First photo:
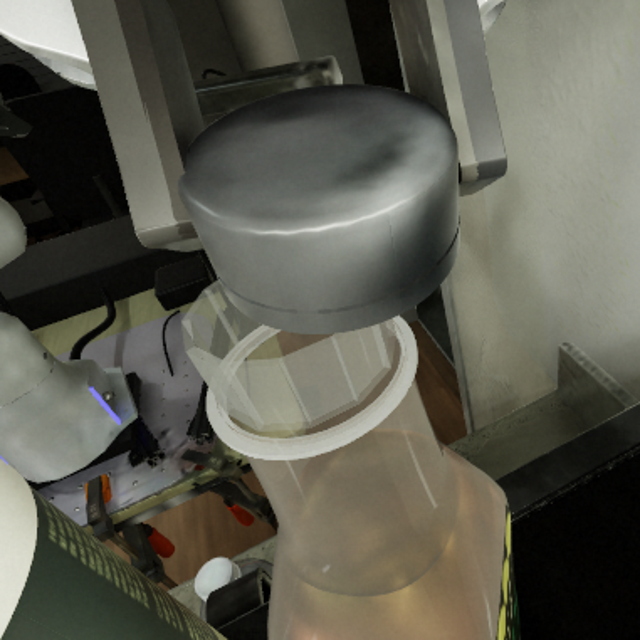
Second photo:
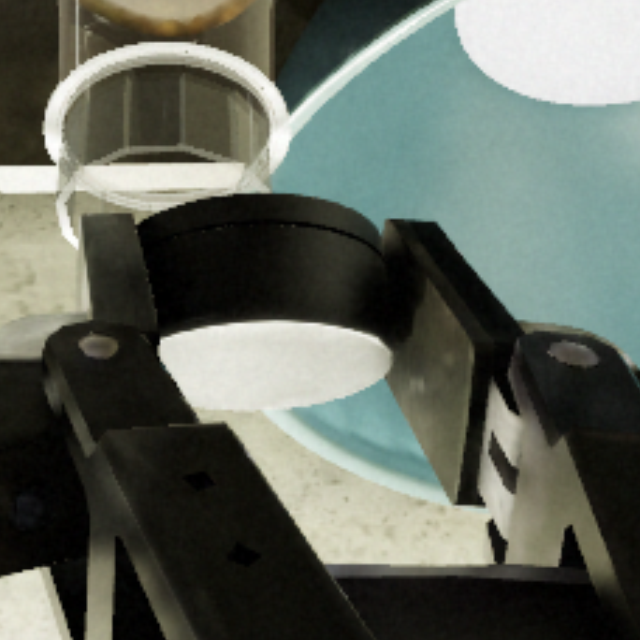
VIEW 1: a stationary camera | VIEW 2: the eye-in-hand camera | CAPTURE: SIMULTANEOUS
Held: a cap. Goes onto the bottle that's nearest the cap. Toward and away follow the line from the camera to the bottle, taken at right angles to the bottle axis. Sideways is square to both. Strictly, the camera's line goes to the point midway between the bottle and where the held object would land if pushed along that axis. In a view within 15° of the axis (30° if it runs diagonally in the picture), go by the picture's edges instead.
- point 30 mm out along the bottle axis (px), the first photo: (200, 108)
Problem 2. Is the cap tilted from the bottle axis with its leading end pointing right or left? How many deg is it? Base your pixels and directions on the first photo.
3 degrees left
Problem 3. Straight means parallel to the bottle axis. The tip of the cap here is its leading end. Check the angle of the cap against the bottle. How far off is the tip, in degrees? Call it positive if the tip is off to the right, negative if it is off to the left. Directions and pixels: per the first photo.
-3°
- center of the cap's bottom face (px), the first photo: (343, 245)
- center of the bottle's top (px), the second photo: (164, 215)
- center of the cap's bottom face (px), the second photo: (246, 250)
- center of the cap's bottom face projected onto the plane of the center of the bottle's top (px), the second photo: (244, 218)
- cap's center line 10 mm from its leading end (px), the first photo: (332, 192)
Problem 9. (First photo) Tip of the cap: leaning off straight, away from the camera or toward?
Away
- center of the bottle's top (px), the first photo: (282, 296)
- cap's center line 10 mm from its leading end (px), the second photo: (252, 315)
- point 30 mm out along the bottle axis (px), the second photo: (162, 396)
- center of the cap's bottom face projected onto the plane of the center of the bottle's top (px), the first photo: (352, 274)
